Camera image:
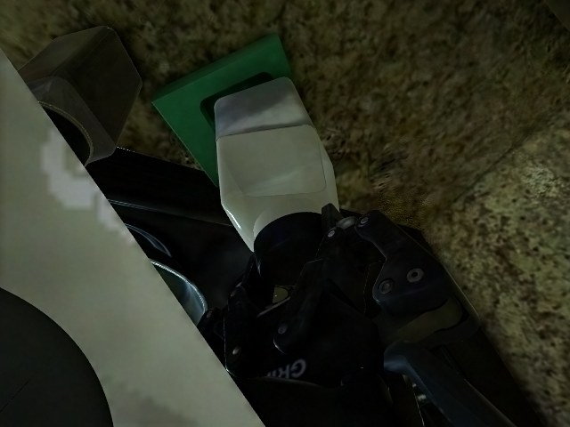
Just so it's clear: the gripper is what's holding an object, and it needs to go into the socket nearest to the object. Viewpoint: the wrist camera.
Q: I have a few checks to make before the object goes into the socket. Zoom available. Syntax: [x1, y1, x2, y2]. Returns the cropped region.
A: [100, 0, 410, 310]
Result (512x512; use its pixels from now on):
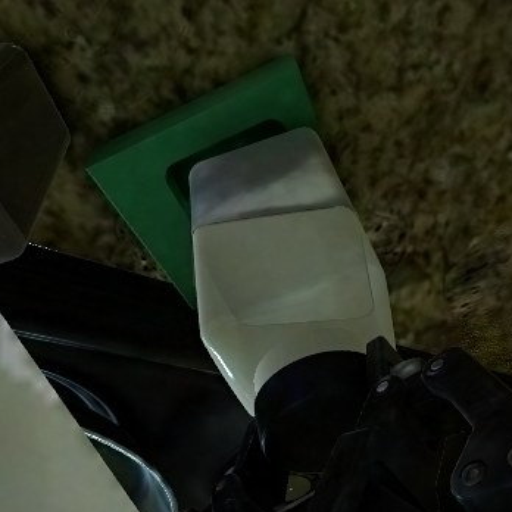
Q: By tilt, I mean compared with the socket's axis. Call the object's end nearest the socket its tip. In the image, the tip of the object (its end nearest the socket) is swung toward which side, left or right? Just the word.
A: left
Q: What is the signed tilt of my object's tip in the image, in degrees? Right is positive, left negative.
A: -2°
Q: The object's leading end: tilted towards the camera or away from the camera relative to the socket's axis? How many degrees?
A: 3° towards
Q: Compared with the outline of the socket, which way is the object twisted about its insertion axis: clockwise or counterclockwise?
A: It's twisted clockwise.
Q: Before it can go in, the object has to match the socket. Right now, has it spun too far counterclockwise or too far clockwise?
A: clockwise
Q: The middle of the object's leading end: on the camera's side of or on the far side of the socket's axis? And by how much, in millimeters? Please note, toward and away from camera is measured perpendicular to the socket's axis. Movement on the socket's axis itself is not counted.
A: 4.1 mm to the camera's side
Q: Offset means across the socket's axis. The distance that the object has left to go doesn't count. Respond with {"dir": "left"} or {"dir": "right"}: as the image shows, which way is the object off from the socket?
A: {"dir": "right"}
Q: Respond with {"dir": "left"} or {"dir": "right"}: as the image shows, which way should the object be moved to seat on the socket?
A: {"dir": "left"}
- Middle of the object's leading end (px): (267, 200)
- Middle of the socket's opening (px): (246, 199)
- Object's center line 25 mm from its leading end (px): (274, 224)
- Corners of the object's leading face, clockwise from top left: (184, 165), (312, 121), (337, 229), (230, 265)
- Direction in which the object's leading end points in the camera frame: [-0.20, -0.73, 0.65]
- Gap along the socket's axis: 13.7 mm
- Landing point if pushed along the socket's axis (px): (265, 189)
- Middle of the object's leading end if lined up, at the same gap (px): (248, 210)
